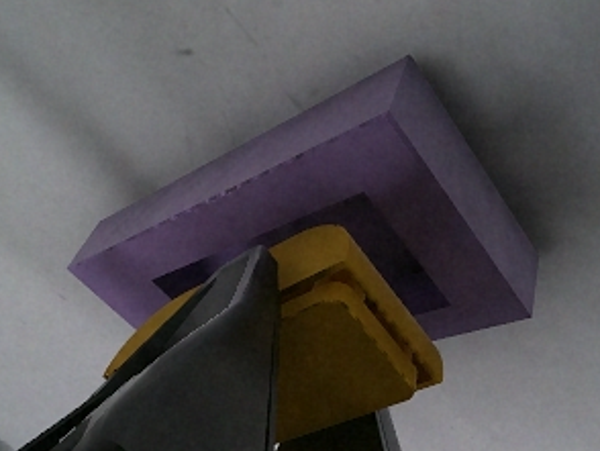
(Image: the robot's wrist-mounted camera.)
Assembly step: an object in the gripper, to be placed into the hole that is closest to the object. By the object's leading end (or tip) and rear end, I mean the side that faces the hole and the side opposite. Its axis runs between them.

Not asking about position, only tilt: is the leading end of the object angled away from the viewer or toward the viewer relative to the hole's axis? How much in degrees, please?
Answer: 10° away
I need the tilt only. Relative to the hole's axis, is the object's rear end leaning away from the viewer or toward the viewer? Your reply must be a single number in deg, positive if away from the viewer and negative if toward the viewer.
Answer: -10
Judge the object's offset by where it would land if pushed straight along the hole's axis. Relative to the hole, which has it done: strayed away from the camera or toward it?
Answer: toward
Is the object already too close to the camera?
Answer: Yes
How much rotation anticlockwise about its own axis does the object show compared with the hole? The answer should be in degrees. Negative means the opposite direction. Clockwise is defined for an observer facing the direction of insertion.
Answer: 1
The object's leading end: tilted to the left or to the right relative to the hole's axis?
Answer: left
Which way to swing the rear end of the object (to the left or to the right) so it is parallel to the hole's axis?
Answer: left
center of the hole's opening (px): [290, 292]
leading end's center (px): [282, 317]
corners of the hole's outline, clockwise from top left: [150, 280], [364, 191], [451, 305], [238, 362]
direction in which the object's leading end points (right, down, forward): [0.20, -0.64, 0.74]
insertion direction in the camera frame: [0.28, -0.73, 0.62]
